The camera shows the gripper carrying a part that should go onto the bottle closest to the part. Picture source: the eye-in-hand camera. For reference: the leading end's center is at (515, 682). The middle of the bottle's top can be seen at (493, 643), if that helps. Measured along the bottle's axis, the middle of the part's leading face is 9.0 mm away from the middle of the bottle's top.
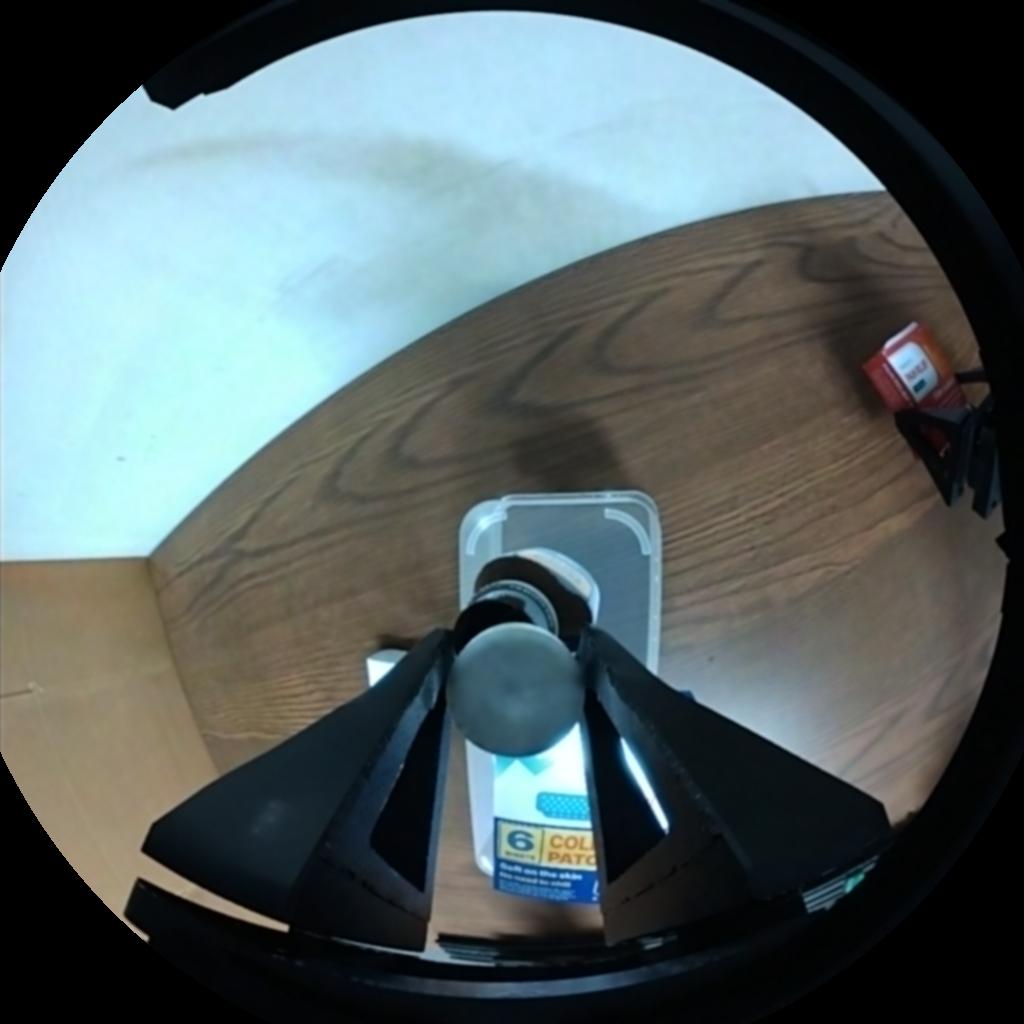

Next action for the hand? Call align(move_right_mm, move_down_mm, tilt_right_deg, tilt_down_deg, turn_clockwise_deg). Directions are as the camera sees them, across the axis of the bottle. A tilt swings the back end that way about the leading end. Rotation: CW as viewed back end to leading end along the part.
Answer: align(-8.7, -7.0, -14, 11, 0)
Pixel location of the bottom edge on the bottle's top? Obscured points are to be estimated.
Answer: (493, 685)
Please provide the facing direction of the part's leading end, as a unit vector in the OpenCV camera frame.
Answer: [0.01, 0.23, 0.97]
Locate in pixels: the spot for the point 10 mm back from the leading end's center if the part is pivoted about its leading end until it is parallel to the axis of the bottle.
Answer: (504, 698)
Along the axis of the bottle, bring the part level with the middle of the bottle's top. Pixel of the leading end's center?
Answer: (524, 670)
